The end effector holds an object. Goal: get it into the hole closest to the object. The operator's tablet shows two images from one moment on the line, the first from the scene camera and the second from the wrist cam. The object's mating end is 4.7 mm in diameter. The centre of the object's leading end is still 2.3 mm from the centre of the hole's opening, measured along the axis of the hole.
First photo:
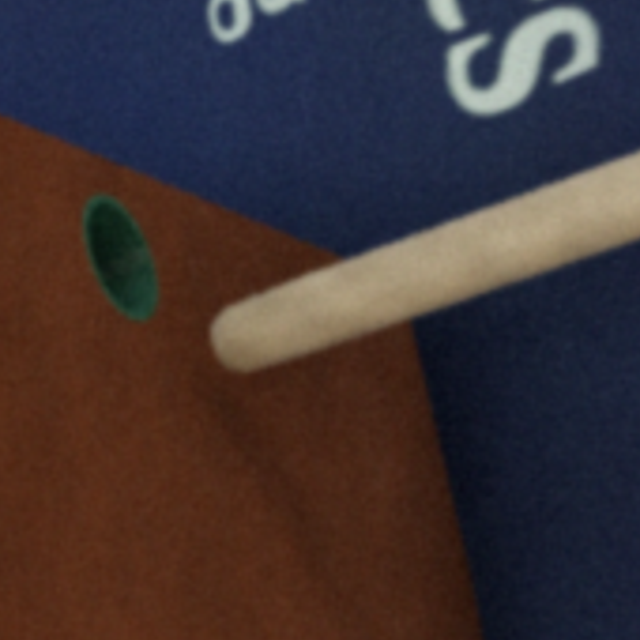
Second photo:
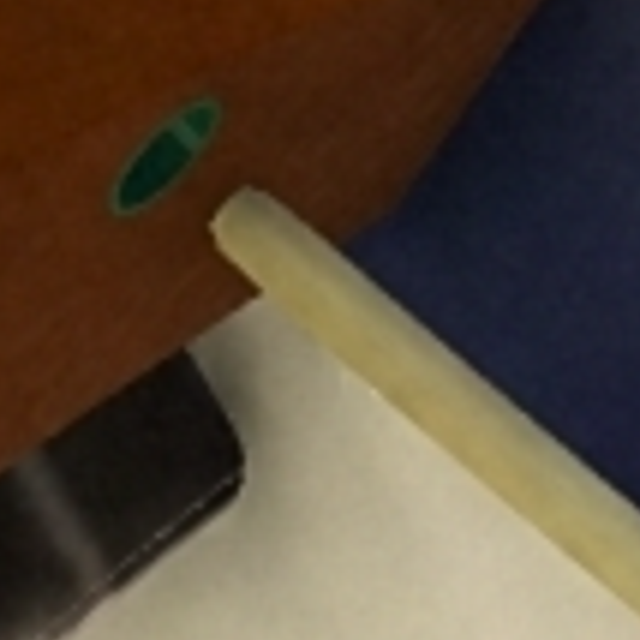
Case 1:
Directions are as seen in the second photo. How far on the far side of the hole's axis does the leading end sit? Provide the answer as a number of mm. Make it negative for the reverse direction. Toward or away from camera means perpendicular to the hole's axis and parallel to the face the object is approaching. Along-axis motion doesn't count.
8.7
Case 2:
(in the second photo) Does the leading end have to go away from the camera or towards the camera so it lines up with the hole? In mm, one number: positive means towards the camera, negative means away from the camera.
8.7
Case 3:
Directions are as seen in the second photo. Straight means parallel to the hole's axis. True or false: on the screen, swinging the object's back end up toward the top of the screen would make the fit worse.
True
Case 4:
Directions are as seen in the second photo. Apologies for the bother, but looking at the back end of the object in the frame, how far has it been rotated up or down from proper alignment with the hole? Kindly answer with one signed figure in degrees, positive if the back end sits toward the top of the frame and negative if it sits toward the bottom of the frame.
+3°
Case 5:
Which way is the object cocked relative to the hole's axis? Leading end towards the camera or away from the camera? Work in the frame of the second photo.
Towards
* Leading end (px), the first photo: (222, 345)
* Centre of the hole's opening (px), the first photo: (121, 257)
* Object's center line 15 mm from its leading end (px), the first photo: (439, 267)
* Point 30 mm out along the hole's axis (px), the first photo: (565, 68)
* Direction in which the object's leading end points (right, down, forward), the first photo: [-0.86, 0.24, 0.45]
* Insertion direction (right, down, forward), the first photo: [-0.82, 0.25, 0.52]
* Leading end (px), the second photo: (229, 208)
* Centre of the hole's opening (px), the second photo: (165, 157)
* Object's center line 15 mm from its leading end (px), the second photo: (412, 369)
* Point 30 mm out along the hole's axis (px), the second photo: (545, 526)
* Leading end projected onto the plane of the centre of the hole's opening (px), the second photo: (204, 183)
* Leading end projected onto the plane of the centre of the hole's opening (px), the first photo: (193, 356)
